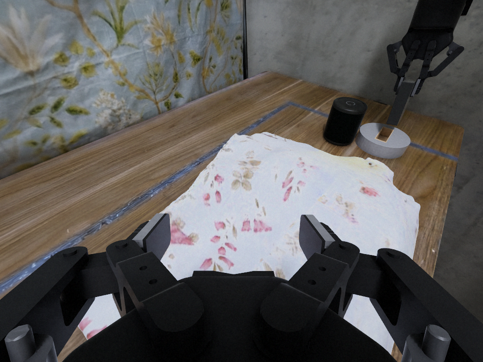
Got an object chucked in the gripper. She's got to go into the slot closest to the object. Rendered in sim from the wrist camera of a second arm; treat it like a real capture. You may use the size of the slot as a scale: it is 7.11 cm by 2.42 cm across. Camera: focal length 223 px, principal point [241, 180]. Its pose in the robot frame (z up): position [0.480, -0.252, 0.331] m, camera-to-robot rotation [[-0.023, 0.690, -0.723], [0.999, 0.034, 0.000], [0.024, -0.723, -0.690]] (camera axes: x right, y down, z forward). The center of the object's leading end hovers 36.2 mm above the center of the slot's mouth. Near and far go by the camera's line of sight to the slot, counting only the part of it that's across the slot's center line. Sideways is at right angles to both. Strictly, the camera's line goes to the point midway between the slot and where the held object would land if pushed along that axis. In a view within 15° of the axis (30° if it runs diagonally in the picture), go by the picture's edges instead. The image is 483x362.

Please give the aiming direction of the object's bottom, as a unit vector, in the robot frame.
[0.20, 0.00, -0.98]
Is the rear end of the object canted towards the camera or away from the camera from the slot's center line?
Away
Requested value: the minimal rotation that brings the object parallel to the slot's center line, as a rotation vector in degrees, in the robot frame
[0, 12, 0]
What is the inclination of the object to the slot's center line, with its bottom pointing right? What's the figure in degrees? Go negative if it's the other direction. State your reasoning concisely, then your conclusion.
Bottom at [393, 121]
50 mm back along its center line: [402, 100]
If it were straight, that would be at [404, 101]
The difference has a component of 2.9 px left
At about 0.49 px/mm, that's 2.9 / 0.49 = 5.9 mm
Its rear end leans asin(5.9 / 50) = 7° that way, so its bottom points right
Final answer: 7
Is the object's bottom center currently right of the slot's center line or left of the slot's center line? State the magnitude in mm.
Can't tell exactly from this view: somewhere between 0.0 mm and 10.0 mm right. A closer look or another angle would help.
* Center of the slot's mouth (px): [384, 134]
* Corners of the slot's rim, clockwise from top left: [383, 127], [392, 130], [385, 141], [375, 138]
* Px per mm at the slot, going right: 0.4
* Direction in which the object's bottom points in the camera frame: [-0.03, 0.85, 0.53]
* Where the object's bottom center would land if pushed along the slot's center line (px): [386, 134]
